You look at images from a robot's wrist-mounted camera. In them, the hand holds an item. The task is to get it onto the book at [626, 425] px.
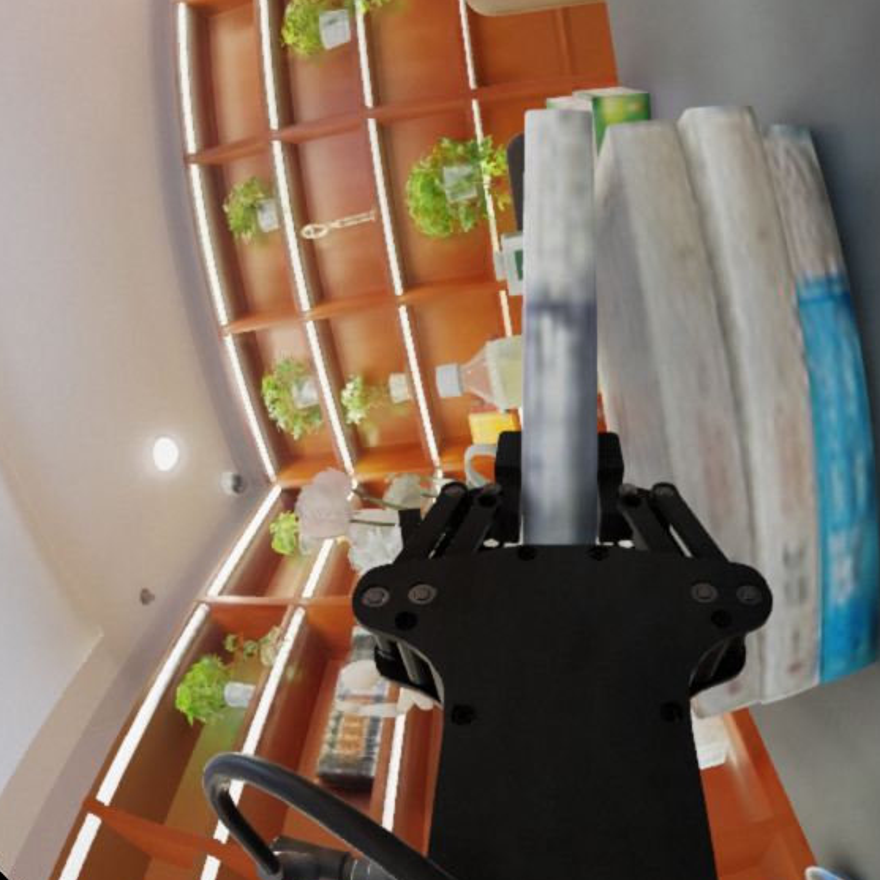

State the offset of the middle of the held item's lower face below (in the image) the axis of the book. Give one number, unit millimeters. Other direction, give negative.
8
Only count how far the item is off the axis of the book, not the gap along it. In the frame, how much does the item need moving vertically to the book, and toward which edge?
8 mm, toward the top edge
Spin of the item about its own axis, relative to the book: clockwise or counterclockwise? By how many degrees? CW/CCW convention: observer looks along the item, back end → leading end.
1 degree counterclockwise
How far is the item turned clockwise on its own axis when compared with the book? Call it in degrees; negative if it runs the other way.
-1
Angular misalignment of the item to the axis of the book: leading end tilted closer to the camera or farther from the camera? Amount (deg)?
0 degrees
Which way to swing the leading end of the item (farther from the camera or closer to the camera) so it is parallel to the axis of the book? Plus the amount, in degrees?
0 degrees
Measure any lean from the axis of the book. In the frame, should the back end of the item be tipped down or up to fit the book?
down
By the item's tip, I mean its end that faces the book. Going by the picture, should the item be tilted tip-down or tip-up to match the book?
tip-up
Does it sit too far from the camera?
No.
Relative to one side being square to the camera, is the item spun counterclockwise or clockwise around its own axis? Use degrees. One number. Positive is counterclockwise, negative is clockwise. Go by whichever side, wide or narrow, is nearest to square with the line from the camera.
-7
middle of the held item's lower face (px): (579, 450)
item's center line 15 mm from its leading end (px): (544, 451)
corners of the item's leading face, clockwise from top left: (592, 110), (588, 791), (569, 610), (569, 248)
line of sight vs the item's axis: 86 degrees
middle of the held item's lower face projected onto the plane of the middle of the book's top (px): (636, 440)
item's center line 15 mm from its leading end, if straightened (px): (545, 456)
